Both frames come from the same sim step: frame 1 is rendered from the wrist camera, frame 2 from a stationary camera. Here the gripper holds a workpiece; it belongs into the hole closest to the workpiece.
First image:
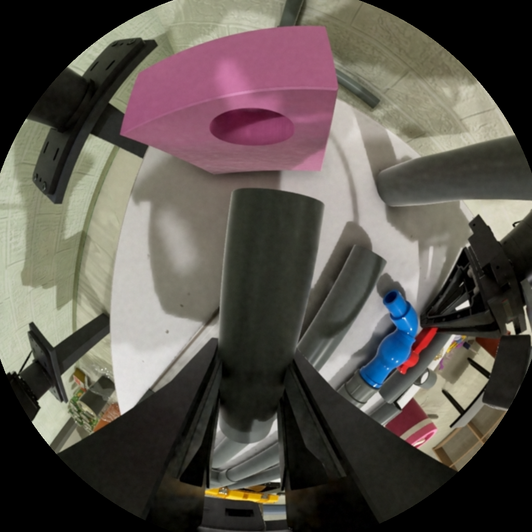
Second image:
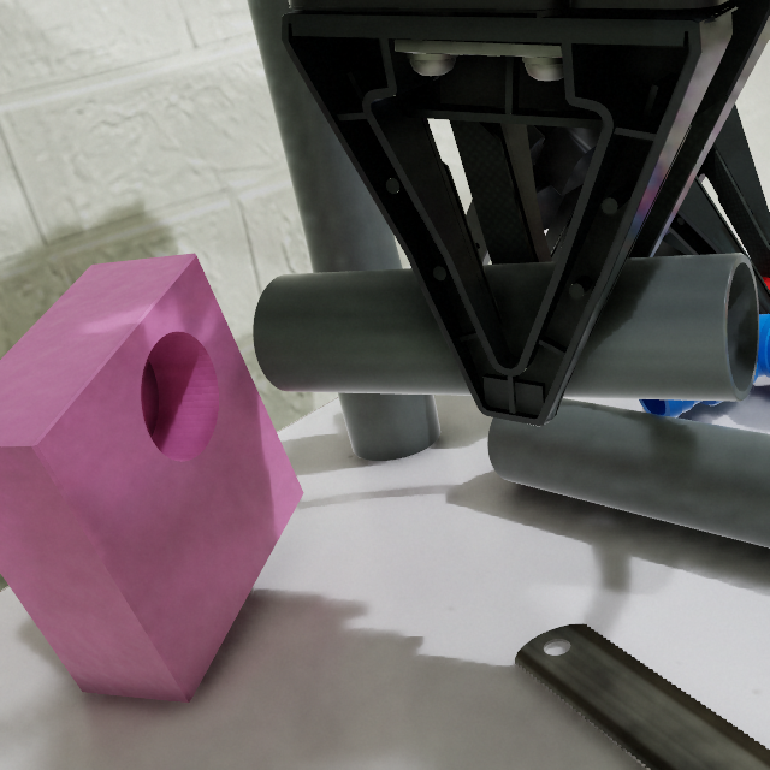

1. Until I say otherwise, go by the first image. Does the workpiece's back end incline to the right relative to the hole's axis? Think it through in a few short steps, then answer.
Leading end at (278, 197)
50 mm back along its center line: (256, 349)
If it were straight, that would be at (272, 351)
The difference has a component of 15.9 px to the left
At about 2.88 px/mm, that's 15.9 / 2.88 = 5.5 mm
Its back end leans asin(5.5 / 50) = 6° that way, so its leading end points to the right
=> no
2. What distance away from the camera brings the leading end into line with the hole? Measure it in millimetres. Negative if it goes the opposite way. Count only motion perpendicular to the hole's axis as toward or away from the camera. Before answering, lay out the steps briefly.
The first image: leading end at (278, 197), hole at (252, 130)
The second image: leading end at (288, 333), hole at (182, 396)
Let g be the gap along the axis, d the offset away from the first image's camera, and s the offset to the right in the first image
s ≈ 9.0 mm
In the first image it looks 18.6 mm out along the axis: 0.88 g + 0.46 d - 0.03 s = 18.6
In the second image it looks -13.2 mm across the axis (down is positive): 0.92 d - 0.4 s = -13.2
Solving: g = 26.9 mm, d = -10.4 mm
=> 10.4
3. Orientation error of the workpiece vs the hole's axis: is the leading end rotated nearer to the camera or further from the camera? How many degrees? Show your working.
If it were straight, the workpiece would be seen about 82° from end-on
It's seen about 82° from end-on
Its back end leans 82 - 82 = 0°
=> 0°
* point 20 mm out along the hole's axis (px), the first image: (249, 181)
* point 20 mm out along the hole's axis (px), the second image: (255, 393)
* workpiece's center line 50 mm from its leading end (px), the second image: (489, 330)
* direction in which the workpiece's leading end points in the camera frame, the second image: [-0.86, -0.01, 0.52]
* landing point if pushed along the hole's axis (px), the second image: (189, 340)
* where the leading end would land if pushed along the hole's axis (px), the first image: (280, 116)
